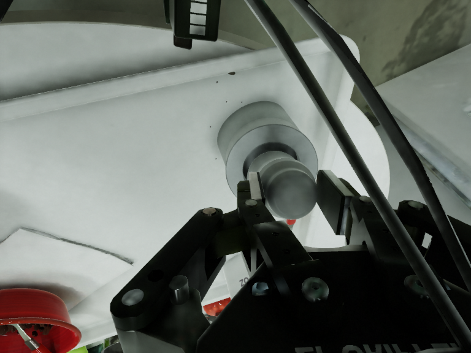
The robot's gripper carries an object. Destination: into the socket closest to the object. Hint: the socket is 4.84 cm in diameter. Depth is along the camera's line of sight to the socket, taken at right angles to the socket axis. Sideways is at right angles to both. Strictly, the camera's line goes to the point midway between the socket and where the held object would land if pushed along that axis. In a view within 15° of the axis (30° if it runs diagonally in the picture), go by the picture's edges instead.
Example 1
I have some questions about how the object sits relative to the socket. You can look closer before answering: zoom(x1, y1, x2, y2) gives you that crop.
zoom(180, 100, 360, 280)
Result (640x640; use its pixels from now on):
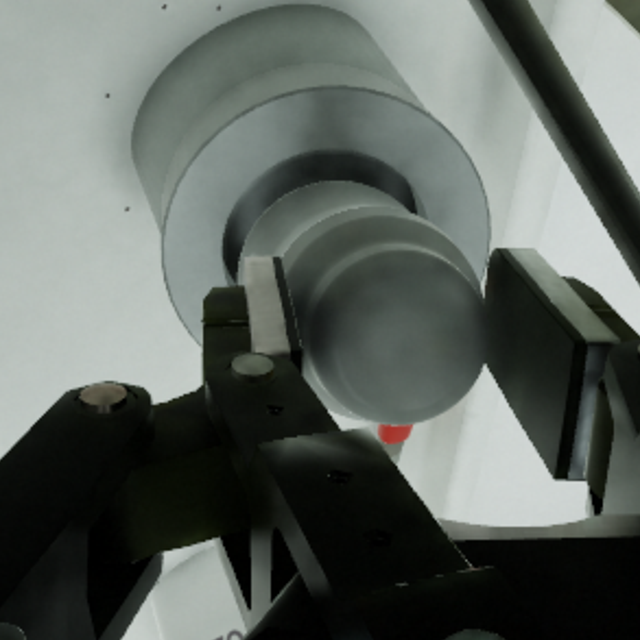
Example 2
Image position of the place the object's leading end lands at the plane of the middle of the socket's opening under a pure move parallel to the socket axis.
(329, 265)
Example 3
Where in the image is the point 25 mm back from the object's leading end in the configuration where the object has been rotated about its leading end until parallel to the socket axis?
(353, 325)
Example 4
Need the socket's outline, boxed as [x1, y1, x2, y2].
[221, 149, 430, 344]
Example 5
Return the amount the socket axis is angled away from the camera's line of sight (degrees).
23 degrees
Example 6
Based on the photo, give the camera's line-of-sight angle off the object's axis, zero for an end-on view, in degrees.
12 degrees
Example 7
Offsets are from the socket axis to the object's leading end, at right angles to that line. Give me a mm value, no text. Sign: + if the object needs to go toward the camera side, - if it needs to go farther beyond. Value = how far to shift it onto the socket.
3.9
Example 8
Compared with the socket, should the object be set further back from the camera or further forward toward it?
Further forward
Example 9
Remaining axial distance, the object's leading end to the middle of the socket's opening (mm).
7.1 mm
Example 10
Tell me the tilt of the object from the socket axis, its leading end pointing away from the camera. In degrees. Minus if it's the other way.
14
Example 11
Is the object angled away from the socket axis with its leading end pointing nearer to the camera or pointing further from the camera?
Further
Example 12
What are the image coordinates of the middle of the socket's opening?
(326, 250)
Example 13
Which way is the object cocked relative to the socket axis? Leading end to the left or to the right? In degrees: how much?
Left, 5 degrees
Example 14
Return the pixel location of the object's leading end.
(334, 277)
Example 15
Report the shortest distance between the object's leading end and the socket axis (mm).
4.0 mm
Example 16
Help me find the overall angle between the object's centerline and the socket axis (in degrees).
14 degrees
